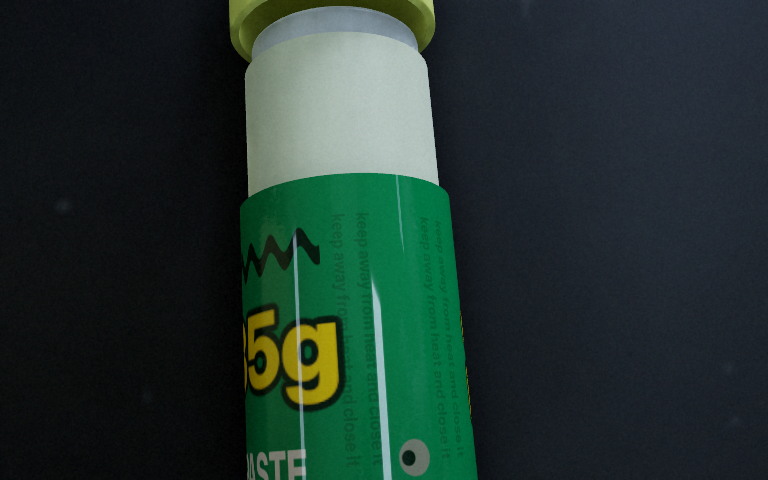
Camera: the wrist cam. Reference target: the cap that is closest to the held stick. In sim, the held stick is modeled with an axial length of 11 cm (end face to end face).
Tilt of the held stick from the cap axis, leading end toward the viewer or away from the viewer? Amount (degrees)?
1° away
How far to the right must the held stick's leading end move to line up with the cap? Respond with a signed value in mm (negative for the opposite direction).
0
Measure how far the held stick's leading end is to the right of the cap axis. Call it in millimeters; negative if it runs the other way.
0
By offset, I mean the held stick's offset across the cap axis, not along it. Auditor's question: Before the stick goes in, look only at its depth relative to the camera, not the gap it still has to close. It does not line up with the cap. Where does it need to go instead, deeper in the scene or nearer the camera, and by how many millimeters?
Nearer the camera, 2 mm
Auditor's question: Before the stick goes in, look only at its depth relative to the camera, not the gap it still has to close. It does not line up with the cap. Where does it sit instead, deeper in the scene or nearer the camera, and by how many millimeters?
Deeper in the scene, 2 mm
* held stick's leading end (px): (335, 49)
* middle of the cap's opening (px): (333, 37)
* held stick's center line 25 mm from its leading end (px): (345, 207)
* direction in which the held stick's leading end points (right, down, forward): [-0.07, -0.96, 0.25]
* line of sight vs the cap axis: 62°
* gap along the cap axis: 1 mm
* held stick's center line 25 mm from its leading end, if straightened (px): (346, 208)
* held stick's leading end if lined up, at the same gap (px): (334, 42)
